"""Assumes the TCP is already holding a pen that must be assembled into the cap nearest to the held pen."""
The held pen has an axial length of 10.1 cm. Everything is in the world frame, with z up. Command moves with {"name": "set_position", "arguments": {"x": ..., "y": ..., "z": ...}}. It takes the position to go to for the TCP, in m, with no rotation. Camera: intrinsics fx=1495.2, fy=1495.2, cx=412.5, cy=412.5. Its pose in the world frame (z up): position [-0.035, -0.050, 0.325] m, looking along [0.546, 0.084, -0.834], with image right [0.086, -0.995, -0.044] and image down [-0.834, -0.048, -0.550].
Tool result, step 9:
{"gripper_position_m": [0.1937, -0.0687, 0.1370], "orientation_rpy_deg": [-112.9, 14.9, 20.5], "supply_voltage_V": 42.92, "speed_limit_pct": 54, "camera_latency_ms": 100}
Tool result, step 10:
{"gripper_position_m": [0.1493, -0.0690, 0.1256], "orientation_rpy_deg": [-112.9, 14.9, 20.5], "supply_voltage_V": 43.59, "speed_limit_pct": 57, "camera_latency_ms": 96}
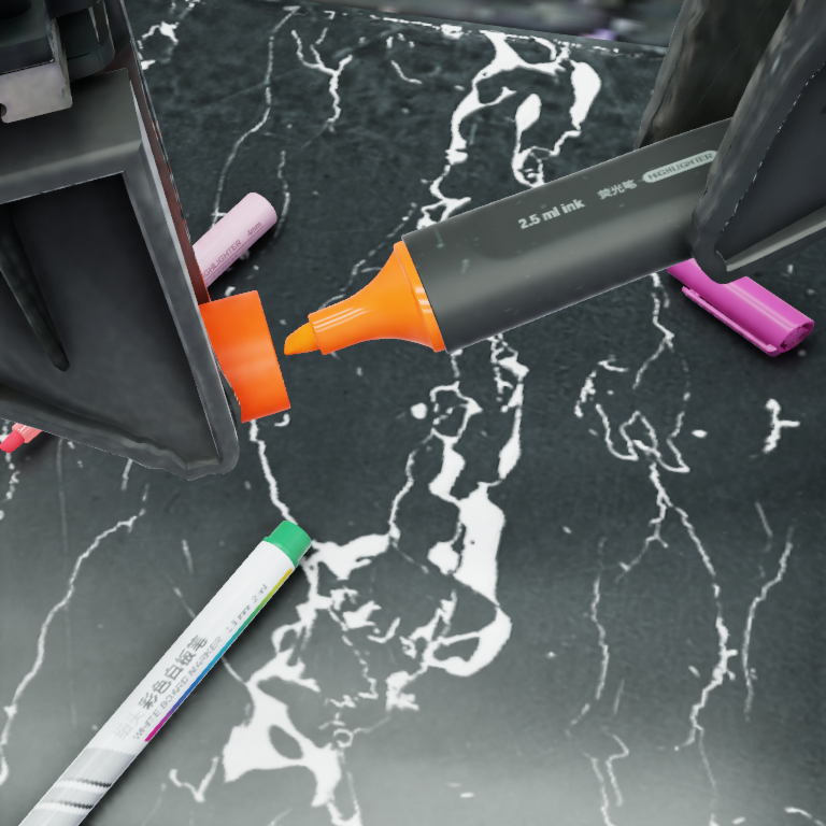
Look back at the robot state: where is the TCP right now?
[0.1493, -0.0690, 0.1256]

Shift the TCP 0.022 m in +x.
{"name": "set_position", "arguments": {"x": 0.1713, "y": -0.0690, "z": 0.1256}}

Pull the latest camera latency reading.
96 ms

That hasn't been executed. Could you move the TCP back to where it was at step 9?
{"name": "set_position", "arguments": {"x": 0.1937, "y": -0.0687, "z": 0.1370}}
